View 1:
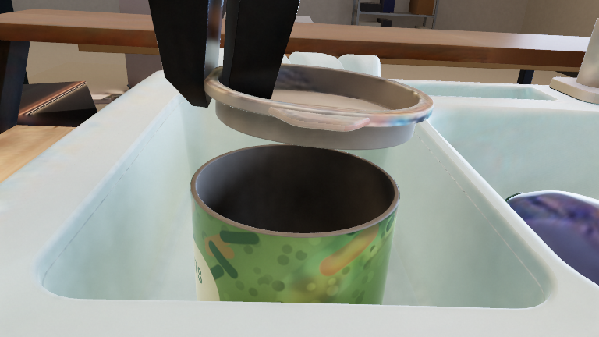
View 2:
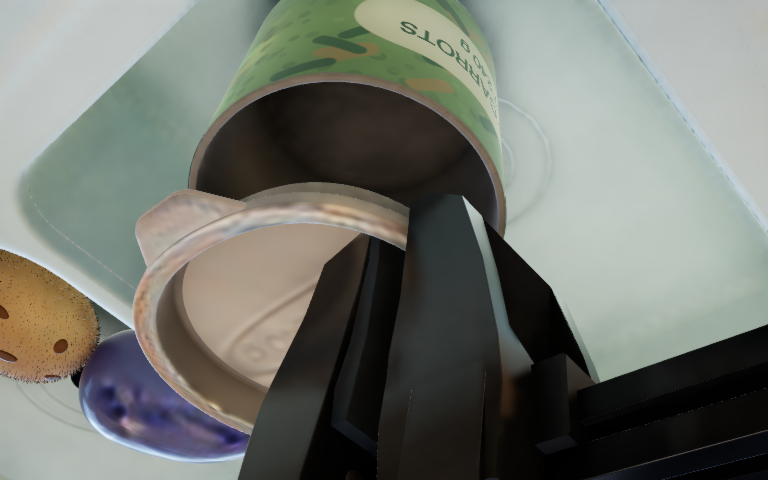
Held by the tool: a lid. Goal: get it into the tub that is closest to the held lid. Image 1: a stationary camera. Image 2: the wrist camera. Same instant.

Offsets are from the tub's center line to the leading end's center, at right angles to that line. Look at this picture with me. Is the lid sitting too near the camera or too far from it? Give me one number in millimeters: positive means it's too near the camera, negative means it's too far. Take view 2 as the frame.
-5.6 mm
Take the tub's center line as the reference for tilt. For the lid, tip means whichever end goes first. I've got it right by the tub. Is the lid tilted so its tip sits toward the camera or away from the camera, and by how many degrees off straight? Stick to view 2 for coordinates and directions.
Tip toward the camera, 4°
